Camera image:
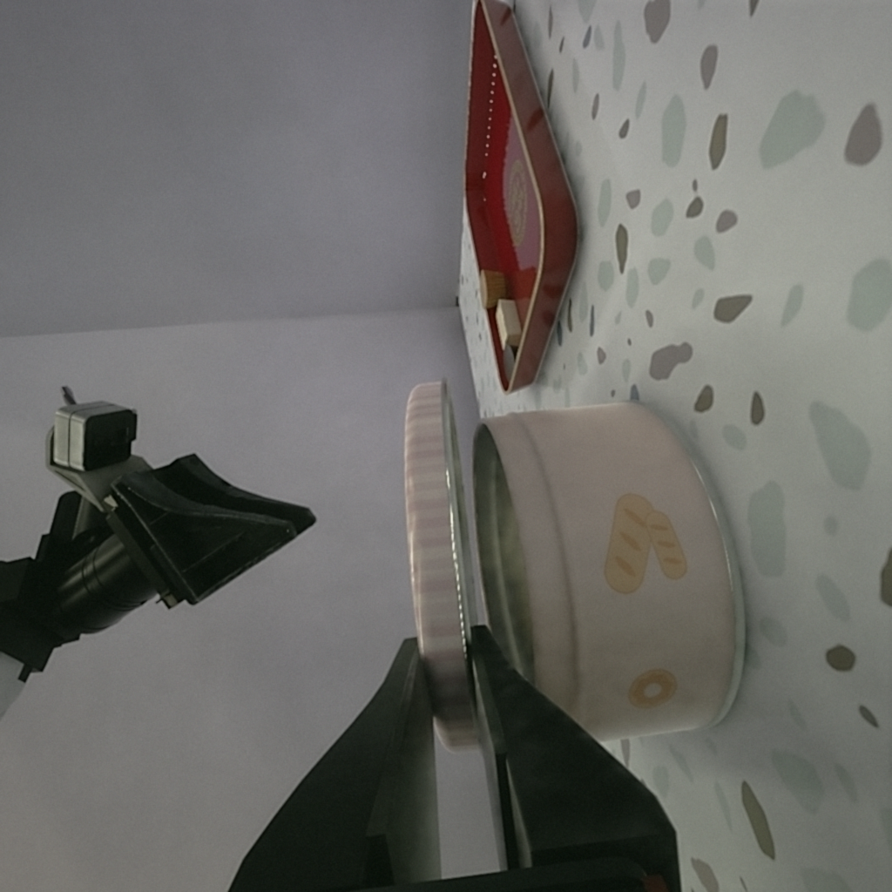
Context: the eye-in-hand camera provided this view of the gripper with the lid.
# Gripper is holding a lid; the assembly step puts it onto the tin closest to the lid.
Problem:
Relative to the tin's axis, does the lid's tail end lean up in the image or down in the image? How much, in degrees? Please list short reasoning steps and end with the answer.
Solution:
Leading end at (468, 551)
10 mm back along its center line: (443, 554)
If it were straight, that would be at (443, 554)
The difference has a component of 0.5 px up in the image
At about 2.6 px/mm, that's 0.5 / 2.6 = 0.2 mm
Its tail end leans asin(0.2 / 10) = 1° that way, so its leading end points down in the image
Answer: 1° up

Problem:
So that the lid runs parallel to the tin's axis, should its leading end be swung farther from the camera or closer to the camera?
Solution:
farther

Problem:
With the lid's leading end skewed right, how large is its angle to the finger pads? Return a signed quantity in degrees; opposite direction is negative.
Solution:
87

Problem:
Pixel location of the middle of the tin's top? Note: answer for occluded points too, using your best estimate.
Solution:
(495, 571)

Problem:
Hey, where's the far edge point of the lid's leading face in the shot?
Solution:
(472, 554)

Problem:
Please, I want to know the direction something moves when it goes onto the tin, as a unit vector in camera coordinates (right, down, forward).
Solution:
[0.99, -0.10, 0.07]

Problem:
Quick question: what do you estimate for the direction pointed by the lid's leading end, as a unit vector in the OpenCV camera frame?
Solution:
[0.99, -0.11, -0.05]

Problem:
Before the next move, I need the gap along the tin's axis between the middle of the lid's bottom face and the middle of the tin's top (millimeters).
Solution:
12.5

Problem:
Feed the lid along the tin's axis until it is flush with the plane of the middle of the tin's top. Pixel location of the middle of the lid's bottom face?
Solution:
(499, 548)
